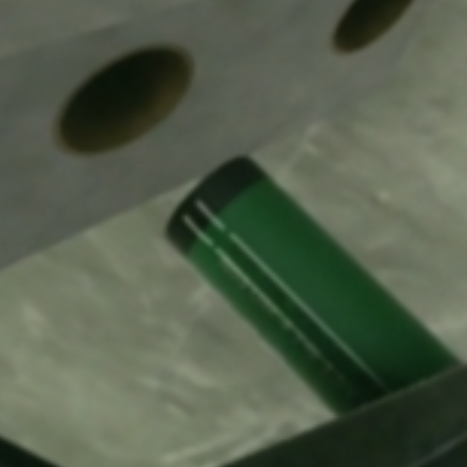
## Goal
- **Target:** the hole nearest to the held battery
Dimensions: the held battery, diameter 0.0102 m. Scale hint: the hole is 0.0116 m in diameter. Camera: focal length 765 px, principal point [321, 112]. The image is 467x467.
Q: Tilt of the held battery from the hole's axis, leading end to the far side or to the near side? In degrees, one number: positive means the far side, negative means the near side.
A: -6

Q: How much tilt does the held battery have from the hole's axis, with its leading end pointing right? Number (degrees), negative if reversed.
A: -8

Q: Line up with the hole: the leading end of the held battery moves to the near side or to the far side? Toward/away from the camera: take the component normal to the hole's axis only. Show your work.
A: Leading end at [203, 193], hole at [127, 102]
Gap along the axis ≈ 7.5 mm
Pushed straight in, it lands at [156, 131]
Its miss has a component of 40.7 px to the far side
Scale that way ≈ 5.65 px/mm
Offset = 40.7 / 5.65 = 7.2 mm
Answer: Near side

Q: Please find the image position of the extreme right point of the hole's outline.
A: [185, 60]

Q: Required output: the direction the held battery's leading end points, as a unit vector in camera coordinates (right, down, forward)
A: [-0.72, -0.66, 0.22]
